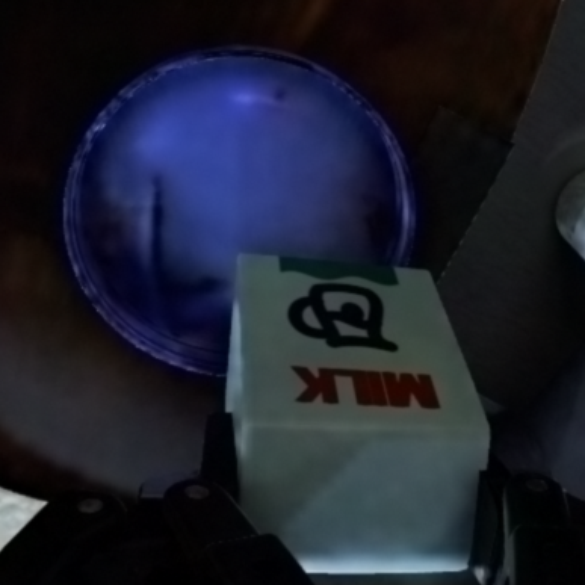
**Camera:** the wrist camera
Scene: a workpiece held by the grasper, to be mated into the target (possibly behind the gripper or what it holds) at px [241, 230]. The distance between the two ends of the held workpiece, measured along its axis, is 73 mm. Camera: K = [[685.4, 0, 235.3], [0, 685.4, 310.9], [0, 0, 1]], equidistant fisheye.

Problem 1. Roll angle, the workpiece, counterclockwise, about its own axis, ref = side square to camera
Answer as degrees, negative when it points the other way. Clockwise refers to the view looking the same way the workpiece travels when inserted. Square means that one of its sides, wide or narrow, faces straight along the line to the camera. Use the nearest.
-16
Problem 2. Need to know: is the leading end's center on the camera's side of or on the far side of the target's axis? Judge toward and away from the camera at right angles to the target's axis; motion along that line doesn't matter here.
Far side
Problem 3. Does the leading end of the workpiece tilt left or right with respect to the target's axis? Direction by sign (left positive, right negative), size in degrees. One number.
-4
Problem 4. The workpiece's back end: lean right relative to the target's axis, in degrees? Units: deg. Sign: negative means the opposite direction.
-4
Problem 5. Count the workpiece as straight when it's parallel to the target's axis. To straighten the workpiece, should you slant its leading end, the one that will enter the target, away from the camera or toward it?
away
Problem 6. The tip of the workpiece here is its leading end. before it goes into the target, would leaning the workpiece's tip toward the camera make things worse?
yes
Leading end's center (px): (322, 333)
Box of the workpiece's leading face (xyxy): [222, 250, 434, 399]
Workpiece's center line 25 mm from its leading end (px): (331, 399)
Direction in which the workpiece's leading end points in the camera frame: [0.00, -0.64, 0.77]
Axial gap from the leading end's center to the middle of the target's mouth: 7.3 mm
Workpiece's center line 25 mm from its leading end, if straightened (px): (336, 387)
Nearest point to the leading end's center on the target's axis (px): (242, 242)
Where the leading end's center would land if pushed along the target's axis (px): (318, 319)
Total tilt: 9°
